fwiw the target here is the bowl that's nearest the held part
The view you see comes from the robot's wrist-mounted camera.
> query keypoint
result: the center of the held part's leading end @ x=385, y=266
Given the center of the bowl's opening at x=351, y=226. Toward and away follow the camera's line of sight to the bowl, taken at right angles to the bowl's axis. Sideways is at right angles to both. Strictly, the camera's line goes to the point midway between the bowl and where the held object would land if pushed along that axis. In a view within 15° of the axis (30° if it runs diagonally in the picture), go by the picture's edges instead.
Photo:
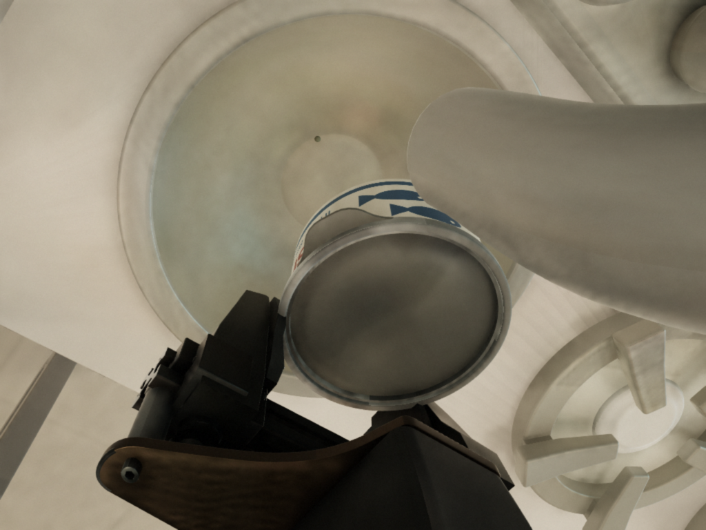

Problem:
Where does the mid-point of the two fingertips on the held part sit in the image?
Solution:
x=326, y=362

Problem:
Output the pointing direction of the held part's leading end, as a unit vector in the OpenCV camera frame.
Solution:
[-0.01, -0.53, 0.85]

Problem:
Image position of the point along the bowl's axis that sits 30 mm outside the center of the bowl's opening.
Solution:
x=365, y=261

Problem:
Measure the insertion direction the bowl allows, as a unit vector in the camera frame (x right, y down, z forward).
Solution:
[-0.15, -0.43, 0.89]

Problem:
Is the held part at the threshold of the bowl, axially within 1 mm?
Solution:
No

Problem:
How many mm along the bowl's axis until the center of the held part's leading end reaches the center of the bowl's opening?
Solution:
26.0 mm

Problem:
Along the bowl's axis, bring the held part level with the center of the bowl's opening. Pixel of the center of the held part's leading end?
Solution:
x=370, y=236

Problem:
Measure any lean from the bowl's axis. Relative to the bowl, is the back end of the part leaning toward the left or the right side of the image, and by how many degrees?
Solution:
Toward the left side, 9.6 degrees

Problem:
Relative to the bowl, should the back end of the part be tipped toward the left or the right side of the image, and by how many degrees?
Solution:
Toward the right side, 9.6 degrees

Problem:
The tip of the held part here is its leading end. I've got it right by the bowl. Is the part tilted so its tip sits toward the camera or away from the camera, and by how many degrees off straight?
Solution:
Tip toward the camera, 2.4°

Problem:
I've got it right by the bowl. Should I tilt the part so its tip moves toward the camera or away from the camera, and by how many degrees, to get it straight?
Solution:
Tip away from the camera, 2.4°

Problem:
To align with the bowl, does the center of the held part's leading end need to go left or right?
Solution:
Left

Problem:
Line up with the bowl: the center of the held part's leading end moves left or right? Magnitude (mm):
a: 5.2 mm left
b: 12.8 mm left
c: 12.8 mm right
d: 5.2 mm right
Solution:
a

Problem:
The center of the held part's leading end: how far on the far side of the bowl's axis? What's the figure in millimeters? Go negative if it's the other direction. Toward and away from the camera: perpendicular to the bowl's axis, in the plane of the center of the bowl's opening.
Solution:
+6.8

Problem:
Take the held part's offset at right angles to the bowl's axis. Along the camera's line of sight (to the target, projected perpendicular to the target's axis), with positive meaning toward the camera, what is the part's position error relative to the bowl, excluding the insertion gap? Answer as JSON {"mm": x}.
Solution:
{"mm": -6.8}
